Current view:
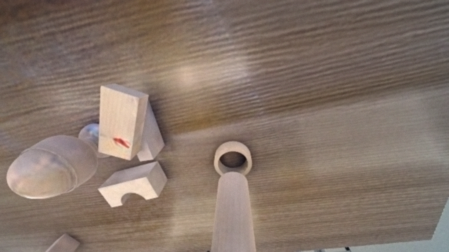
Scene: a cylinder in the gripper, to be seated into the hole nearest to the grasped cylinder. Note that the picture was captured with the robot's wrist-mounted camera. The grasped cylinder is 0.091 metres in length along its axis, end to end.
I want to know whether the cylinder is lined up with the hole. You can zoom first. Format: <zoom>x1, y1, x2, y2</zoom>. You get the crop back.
<zoom>150, 102, 300, 252</zoom>
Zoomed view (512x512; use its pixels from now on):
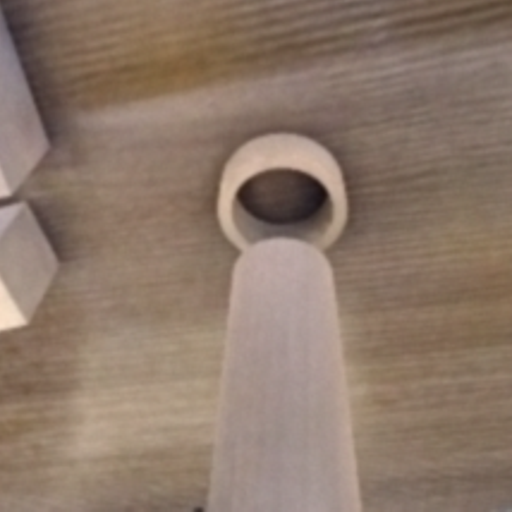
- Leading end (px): [282, 277]
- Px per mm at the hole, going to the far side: 2.6
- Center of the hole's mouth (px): [282, 211]
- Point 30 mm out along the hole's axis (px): [283, 278]
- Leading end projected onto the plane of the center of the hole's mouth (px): [282, 245]
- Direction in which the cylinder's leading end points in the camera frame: [0.05, -0.40, 0.92]

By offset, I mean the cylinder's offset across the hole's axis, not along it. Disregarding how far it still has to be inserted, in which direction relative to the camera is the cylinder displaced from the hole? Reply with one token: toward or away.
away

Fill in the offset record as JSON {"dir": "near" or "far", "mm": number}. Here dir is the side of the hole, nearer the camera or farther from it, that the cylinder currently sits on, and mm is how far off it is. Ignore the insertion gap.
{"dir": "far", "mm": 13.5}
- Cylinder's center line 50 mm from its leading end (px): [283, 441]
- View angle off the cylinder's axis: 43.2°

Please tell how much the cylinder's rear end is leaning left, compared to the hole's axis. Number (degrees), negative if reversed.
0.5
